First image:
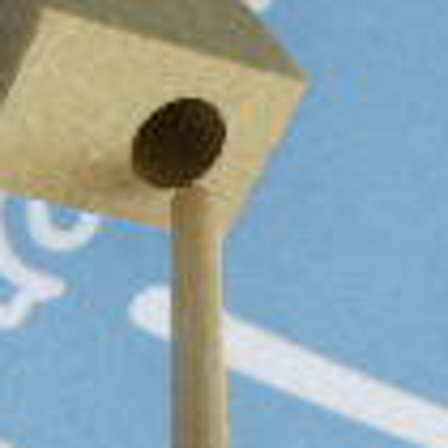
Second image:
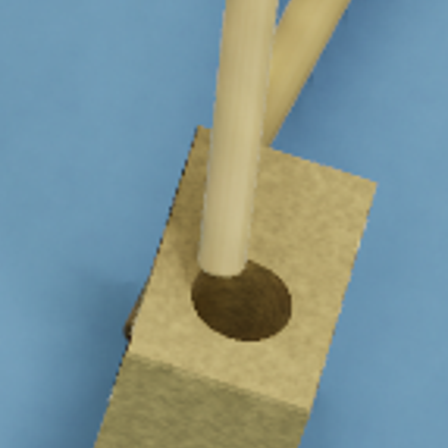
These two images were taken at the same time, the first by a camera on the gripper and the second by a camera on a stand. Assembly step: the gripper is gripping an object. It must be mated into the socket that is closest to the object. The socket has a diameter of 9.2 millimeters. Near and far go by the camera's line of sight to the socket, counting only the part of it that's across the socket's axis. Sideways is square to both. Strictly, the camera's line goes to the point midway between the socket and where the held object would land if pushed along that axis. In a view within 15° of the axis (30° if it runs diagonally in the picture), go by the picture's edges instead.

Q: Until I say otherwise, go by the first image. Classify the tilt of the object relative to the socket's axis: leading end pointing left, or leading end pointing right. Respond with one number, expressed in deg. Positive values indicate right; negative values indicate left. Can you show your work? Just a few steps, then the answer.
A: Leading end at [194, 201]
20 mm back along its center line: [196, 348]
If it were straight, that would be at [290, 338]
The difference has a component of 81.7 px left
At about 12.23 px/mm, that's 81.7 / 12.23 = 6.7 mm
Its tail end leans asin(6.7 / 20) = 20° that way, so its leading end points right
Answer: 20
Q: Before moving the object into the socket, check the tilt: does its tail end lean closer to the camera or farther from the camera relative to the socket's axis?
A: Closer
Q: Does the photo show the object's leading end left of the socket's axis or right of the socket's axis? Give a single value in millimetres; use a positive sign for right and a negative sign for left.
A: -1.7
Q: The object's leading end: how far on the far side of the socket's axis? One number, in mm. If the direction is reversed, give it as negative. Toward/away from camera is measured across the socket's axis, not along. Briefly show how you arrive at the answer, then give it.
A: The first image: leading end at [194, 201], socket at [178, 144]
The second image: leading end at [221, 268], socket at [241, 299]
Let g be the gap along the axis, d the offset away from the first image's camera, and s the offset to the right in the first image
s ≈ -1.7 mm
In the first image it looks 4.6 mm out along the axis: 0.66 g + 0.75 d = 4.6
In the second image it looks 2.1 mm out along the axis: 0.63 g - 0.66 d - 0.4 s = 2.1
Solving: g = 4.5 mm, d = 2.2 mm
Answer: 2.2
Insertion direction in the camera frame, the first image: [-0.41, -0.72, 0.56]
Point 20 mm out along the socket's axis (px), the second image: [288, 162]
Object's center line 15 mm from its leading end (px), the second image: [238, 119]
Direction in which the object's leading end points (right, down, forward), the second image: [-0.08, 0.89, 0.45]
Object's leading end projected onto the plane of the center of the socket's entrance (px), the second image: [211, 298]
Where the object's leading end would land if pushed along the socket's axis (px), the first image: [174, 172]
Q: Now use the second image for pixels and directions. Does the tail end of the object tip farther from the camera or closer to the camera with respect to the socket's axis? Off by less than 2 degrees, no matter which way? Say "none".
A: Farther
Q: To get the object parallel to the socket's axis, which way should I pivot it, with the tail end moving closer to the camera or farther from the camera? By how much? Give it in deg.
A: Closer, 21 degrees
